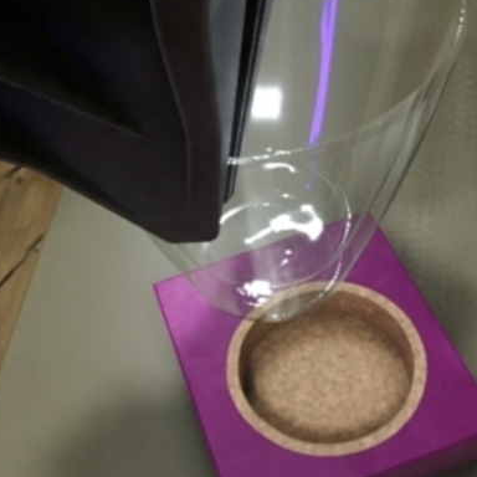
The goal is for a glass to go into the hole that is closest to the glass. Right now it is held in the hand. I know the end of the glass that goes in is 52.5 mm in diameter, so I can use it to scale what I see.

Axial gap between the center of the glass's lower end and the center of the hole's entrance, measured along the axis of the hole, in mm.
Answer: 33 mm
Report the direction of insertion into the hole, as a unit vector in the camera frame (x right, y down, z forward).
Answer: [0.09, 0.49, 0.87]
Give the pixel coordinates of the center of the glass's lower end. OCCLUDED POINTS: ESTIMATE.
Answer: (270, 254)
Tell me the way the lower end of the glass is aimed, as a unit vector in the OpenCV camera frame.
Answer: [0.08, 0.43, 0.90]
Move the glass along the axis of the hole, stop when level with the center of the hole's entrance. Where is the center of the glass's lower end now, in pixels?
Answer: (278, 317)
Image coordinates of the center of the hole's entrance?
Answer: (324, 361)
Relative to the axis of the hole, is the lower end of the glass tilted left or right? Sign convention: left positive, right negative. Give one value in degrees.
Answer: 0
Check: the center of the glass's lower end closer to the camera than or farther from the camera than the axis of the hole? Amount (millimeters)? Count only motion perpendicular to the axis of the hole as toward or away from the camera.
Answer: Farther, 18 mm
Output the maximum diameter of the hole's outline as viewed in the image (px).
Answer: 177 px
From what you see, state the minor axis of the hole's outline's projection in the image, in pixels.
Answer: 153 px
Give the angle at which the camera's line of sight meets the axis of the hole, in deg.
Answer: 29°
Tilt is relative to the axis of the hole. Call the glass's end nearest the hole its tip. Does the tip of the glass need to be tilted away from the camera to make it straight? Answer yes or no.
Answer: no
